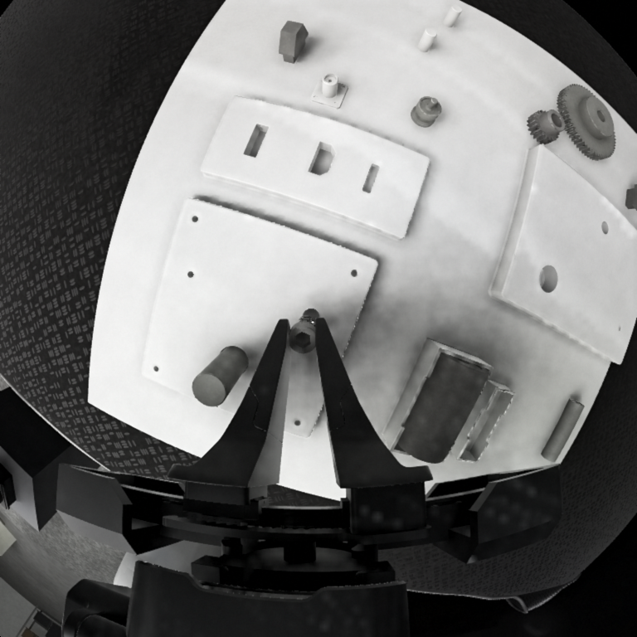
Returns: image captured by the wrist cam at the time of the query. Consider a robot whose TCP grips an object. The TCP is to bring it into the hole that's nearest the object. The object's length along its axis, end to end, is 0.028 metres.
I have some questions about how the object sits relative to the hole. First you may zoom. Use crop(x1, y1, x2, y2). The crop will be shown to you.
crop(250, 280, 350, 380)
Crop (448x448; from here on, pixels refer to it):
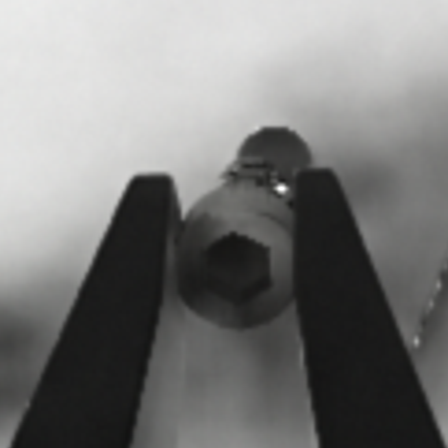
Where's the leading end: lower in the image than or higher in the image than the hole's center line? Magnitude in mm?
3 mm lower
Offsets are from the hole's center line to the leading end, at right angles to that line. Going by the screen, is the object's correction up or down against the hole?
The correction is up on the screen.
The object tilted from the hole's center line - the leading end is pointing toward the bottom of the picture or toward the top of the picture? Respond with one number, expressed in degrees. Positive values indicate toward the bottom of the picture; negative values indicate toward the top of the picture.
-4.8
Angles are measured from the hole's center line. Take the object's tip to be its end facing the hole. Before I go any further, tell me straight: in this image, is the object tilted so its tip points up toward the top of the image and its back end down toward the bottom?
Yes
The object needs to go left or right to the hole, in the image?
Right
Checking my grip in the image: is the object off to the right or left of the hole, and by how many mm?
Left, 3 mm
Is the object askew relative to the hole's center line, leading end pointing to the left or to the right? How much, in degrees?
1.0° right
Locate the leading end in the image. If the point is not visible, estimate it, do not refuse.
(251, 189)
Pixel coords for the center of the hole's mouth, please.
(274, 165)
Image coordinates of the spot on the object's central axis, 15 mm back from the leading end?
(244, 228)
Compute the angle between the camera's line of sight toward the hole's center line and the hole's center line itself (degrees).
10.0
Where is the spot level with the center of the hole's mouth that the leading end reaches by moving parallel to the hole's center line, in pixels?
(252, 188)
